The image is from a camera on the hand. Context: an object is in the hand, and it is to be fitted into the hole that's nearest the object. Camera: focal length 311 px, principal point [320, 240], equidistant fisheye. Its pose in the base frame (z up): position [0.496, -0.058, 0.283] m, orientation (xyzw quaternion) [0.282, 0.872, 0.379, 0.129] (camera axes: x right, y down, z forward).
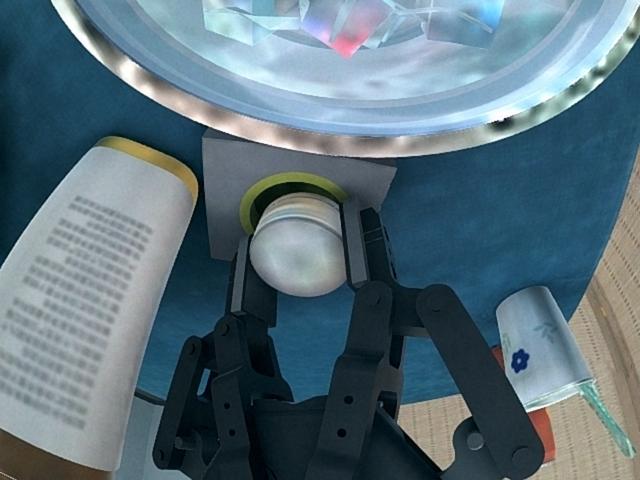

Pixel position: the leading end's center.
[306, 234]
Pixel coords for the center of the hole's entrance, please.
[297, 220]
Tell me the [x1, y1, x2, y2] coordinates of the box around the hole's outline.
[249, 182, 345, 251]
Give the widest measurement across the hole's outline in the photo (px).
96 px
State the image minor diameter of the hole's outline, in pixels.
70 px
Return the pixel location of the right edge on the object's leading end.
[353, 240]
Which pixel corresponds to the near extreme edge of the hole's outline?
[299, 181]
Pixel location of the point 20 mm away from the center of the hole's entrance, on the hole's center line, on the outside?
[293, 256]
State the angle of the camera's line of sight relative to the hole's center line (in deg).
43.8 deg
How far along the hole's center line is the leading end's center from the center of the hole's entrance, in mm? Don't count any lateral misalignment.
4.6 mm
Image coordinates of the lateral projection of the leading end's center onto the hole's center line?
[296, 228]
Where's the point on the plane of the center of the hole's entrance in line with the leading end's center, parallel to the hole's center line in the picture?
[306, 226]
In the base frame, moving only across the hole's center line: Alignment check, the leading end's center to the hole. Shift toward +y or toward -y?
-y
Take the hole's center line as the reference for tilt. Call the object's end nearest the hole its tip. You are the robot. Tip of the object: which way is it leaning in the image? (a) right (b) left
a
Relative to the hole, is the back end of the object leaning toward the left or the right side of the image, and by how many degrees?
Toward the left side, 6.2 degrees
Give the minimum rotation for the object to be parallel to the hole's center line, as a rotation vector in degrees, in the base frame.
[-11, 2, 0]
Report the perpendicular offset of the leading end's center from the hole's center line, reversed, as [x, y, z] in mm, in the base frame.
[1.1, -5.2, 0.0]
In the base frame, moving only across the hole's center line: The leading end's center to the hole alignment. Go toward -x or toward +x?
+x
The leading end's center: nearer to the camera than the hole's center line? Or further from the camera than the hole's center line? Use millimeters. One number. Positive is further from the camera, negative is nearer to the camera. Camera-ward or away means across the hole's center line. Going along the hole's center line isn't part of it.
3.2
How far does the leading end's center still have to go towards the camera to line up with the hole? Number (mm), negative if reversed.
3.2
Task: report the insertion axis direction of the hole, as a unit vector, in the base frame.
[0.00, 0.00, -1.00]
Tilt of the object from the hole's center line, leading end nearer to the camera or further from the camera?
further
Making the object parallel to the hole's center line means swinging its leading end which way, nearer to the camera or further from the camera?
nearer
